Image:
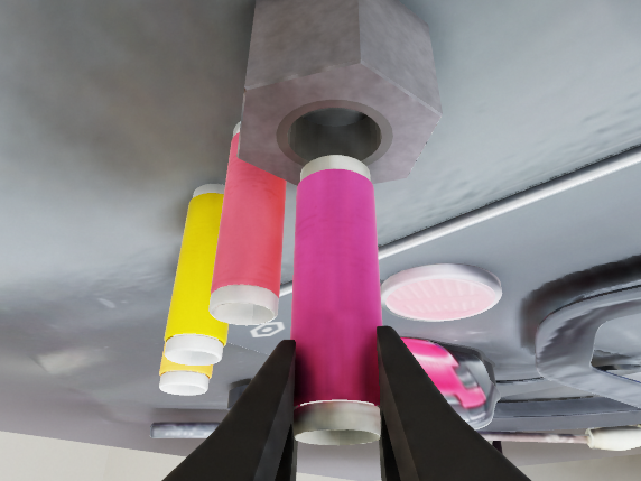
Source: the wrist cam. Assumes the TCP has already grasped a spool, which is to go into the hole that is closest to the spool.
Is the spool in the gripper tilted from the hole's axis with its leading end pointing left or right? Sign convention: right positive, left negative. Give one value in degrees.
0

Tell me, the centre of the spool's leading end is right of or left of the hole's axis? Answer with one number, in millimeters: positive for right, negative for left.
0.1

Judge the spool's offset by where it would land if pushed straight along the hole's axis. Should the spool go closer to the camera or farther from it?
Closer

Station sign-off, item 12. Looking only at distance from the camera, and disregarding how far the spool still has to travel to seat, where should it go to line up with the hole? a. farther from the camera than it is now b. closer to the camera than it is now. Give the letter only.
b

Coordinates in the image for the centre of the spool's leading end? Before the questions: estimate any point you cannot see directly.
x=335, y=174

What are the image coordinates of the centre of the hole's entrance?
x=334, y=138

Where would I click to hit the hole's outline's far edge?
x=334, y=166

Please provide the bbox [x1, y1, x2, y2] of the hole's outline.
[287, 107, 381, 165]

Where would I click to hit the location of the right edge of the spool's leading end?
x=370, y=174

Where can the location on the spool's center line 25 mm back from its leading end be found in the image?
x=336, y=270

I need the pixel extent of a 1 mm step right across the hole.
4.4

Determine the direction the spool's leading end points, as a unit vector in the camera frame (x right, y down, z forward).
[0.00, -0.79, 0.61]

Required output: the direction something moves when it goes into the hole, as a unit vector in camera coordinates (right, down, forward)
[0.00, -0.79, 0.61]

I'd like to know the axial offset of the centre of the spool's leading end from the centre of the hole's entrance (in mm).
0.9

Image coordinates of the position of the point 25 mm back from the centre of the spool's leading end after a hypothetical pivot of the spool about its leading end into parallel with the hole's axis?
x=335, y=270

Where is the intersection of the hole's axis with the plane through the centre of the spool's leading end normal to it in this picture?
x=334, y=141
